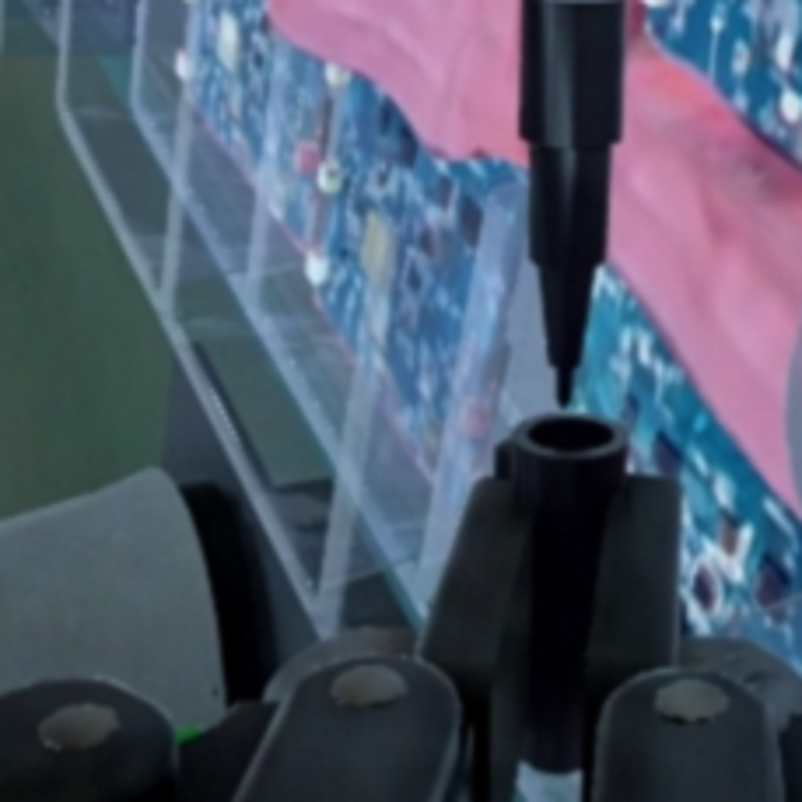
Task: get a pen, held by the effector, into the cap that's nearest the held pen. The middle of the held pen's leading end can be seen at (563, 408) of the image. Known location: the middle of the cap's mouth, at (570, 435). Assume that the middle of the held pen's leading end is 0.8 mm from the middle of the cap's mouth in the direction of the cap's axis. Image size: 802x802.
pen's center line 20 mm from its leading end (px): (569, 205)
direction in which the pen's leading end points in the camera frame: [-0.04, 0.98, 0.21]
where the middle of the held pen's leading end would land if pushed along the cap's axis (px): (563, 416)
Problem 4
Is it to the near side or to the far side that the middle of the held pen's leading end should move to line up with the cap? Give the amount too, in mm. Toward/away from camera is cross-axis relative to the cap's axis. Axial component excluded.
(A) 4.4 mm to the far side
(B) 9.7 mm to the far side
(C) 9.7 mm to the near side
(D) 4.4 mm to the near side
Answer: D
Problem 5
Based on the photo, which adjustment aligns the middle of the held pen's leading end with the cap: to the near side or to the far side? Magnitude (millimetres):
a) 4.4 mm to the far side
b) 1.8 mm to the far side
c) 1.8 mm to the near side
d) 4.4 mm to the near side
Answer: d
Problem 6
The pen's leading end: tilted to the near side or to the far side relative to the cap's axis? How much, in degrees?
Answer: 0.1° to the far side
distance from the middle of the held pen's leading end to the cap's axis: 4.5 mm
